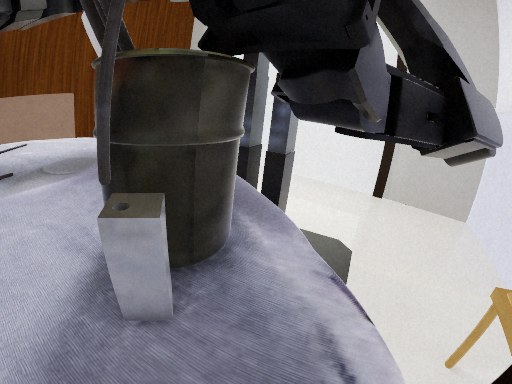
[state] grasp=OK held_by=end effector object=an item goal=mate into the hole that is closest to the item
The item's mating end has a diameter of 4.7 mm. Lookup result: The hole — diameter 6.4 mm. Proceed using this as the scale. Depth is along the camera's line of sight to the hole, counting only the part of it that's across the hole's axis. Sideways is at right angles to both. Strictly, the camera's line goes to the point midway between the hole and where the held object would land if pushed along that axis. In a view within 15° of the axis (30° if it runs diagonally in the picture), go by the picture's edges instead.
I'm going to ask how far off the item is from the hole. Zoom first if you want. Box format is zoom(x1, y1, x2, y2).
zoom(50, 90, 190, 230)
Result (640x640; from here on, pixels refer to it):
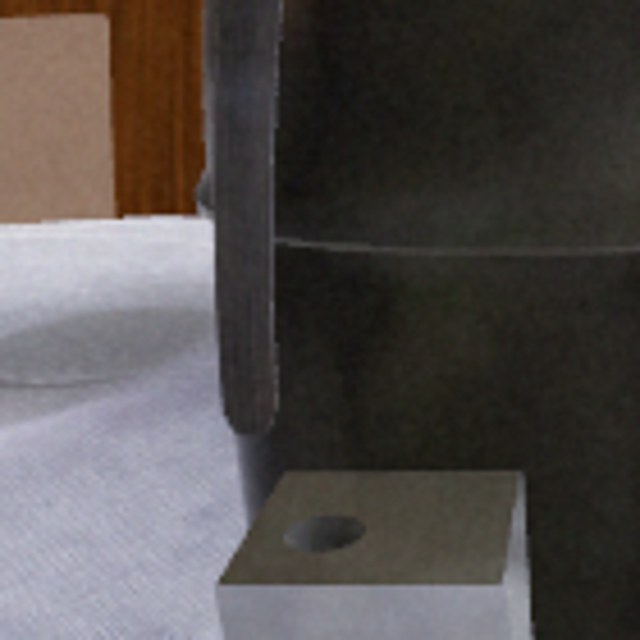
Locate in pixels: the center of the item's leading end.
(251, 429)
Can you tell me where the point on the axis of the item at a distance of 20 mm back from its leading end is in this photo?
(243, 160)
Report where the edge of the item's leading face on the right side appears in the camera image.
(279, 426)
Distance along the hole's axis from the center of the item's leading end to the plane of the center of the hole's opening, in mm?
7.3 mm
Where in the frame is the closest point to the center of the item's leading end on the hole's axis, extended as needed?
(315, 441)
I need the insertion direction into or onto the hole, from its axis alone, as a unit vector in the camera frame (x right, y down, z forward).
[-0.11, 0.93, 0.35]
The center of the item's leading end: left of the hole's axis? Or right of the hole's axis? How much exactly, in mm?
4.9 mm left
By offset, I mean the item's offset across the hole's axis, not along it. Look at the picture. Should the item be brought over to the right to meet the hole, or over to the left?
right
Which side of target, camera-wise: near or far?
Far.
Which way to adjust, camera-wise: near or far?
Near.
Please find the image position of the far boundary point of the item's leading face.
(251, 420)
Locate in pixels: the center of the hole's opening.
(325, 532)
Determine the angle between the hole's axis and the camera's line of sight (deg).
65.8
